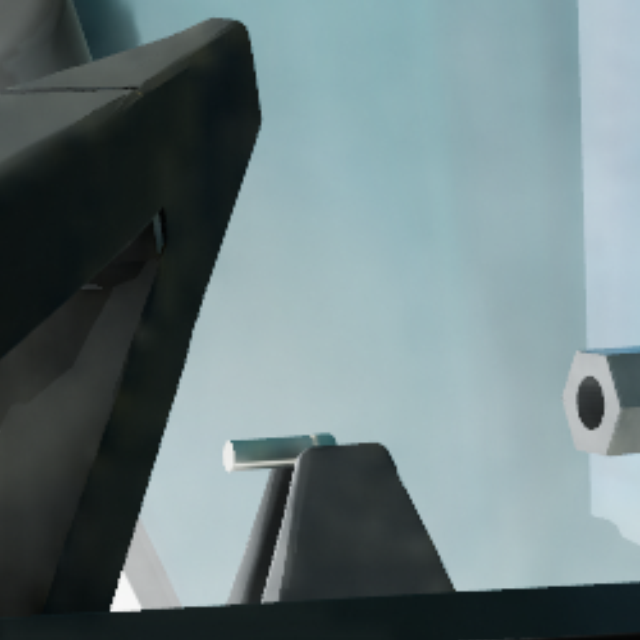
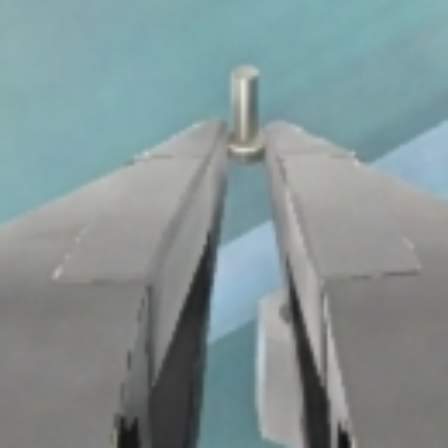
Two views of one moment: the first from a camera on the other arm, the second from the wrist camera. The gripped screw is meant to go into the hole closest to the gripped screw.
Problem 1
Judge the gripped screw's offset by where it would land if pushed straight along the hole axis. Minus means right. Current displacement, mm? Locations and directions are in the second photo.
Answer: 9.7 mm
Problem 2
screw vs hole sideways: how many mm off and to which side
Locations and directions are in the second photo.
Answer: 9.7 mm, left
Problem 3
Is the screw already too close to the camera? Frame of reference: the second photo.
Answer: Yes
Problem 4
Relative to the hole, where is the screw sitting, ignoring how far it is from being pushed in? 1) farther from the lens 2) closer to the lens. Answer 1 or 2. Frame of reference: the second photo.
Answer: 2
